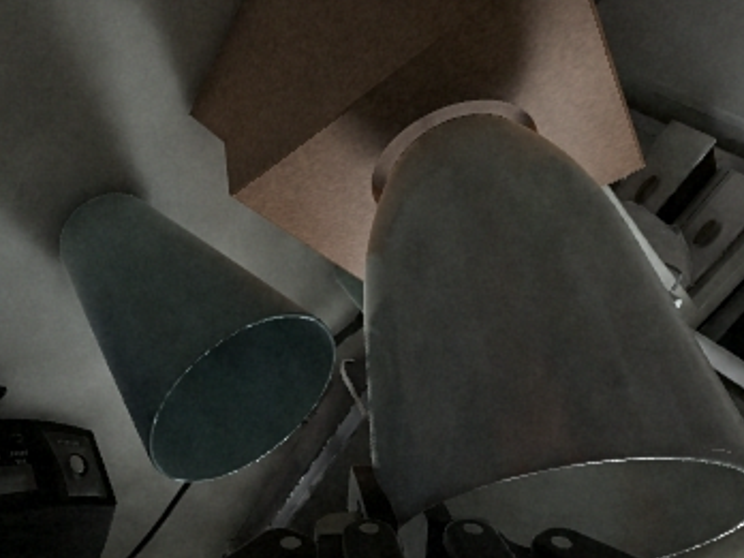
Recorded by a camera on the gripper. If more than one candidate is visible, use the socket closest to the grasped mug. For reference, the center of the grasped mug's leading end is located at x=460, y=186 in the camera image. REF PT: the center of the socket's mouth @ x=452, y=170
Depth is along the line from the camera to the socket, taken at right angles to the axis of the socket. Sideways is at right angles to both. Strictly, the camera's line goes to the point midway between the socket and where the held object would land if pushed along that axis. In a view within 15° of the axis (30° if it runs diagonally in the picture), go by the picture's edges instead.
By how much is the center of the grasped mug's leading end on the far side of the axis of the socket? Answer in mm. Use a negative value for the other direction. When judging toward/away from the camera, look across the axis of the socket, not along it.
-10.9

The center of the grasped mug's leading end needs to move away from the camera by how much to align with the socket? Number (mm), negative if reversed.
10.9

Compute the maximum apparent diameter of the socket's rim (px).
178 px

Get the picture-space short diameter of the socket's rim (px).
109 px

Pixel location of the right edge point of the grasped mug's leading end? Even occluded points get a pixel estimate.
x=539, y=155

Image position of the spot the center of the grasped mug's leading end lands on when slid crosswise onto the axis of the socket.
x=461, y=203

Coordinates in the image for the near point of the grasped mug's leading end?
x=443, y=120

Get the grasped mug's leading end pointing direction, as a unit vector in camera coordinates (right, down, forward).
[-0.04, -0.84, 0.53]

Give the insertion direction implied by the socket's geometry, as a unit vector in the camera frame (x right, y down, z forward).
[-0.13, -0.93, 0.34]

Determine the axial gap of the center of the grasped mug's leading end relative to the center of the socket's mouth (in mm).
17.5 mm

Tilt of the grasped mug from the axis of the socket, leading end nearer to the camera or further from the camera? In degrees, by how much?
Further, 13°

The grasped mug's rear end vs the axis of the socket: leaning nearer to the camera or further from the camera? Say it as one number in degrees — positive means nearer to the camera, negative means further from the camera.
13

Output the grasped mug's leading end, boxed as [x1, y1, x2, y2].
[385, 112, 539, 244]

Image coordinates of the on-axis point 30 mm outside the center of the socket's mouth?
x=467, y=227
